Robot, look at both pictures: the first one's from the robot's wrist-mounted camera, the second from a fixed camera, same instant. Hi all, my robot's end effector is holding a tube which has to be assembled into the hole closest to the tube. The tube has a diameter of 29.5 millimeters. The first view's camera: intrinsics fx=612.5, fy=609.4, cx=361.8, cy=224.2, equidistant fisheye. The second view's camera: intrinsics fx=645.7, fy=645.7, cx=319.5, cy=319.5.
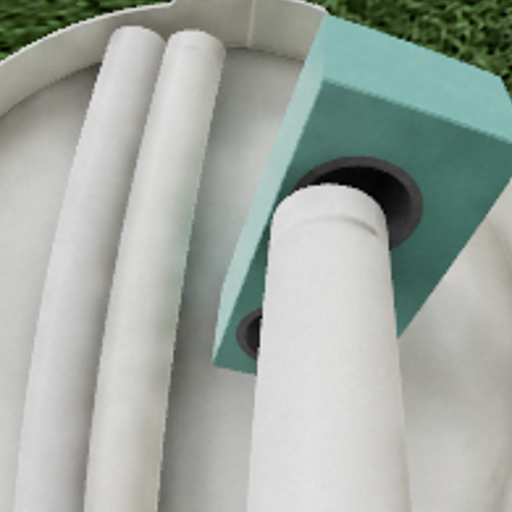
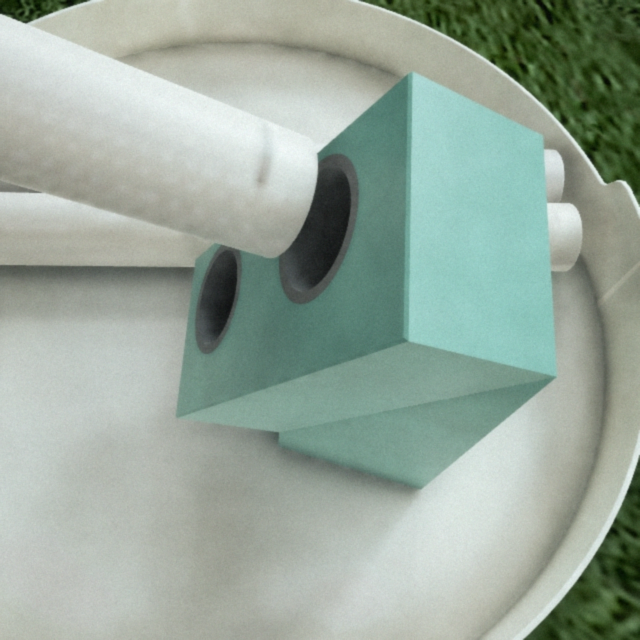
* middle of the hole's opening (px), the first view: (355, 210)
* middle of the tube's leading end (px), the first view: (329, 227)
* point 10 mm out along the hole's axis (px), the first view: (357, 236)
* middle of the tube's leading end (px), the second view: (286, 198)
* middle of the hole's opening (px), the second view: (315, 229)
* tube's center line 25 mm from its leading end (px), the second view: (185, 163)
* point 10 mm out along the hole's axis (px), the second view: (277, 217)
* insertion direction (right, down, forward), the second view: [0.85, 0.21, 0.48]
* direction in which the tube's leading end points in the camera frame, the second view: [0.86, 0.21, 0.47]
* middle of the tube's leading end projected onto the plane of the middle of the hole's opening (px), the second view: (312, 206)
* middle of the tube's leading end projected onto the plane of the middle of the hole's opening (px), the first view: (329, 210)

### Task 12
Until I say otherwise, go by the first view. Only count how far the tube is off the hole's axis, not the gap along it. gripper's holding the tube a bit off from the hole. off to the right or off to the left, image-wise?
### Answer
to the left

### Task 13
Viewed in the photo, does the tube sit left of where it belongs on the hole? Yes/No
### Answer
Yes

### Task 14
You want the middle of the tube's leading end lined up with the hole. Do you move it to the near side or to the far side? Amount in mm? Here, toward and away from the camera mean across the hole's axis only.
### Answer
0.5 mm to the far side

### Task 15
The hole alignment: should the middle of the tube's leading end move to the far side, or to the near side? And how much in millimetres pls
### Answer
0.5 mm to the far side

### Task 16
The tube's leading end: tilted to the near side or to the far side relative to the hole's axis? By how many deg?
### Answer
0 degrees
